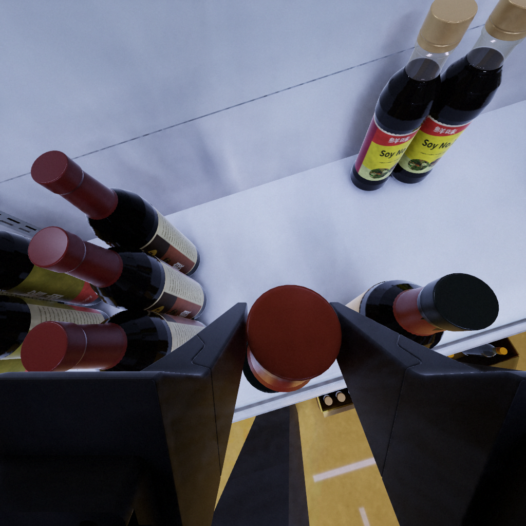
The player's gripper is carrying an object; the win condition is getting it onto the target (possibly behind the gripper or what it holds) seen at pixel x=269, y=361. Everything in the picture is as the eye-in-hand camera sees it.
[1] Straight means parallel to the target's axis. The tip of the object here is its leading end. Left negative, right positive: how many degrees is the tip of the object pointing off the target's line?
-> -6°
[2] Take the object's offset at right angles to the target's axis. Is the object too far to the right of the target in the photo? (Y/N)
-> Y
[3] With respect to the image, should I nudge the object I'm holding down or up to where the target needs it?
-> down
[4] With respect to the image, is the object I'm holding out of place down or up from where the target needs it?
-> up
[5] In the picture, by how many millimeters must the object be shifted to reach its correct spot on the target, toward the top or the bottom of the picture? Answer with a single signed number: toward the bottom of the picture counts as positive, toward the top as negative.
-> +5.0 mm
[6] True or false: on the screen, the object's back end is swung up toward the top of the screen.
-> True
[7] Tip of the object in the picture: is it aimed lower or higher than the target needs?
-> lower
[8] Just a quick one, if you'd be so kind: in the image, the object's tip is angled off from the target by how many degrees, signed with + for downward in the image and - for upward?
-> +12°
